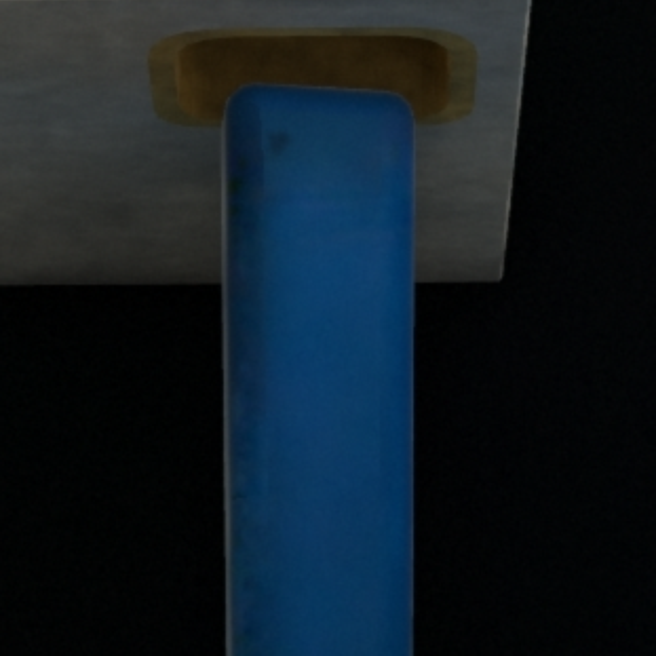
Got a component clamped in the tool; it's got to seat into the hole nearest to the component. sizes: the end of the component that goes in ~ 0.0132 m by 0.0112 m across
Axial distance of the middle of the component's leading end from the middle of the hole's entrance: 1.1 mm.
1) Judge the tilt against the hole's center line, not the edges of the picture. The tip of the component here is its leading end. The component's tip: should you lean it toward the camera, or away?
away
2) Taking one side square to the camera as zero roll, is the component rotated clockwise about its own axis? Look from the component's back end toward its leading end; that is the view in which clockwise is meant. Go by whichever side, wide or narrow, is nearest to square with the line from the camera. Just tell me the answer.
yes
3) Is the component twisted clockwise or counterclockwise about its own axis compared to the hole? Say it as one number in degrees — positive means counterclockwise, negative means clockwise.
-4
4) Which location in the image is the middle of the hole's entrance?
(312, 78)
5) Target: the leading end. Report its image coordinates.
(316, 94)
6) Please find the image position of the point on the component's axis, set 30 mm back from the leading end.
(317, 522)
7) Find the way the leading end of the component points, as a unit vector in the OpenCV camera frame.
[0.01, -0.96, 0.27]
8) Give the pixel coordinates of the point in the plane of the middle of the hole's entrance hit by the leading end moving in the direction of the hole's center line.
(316, 78)
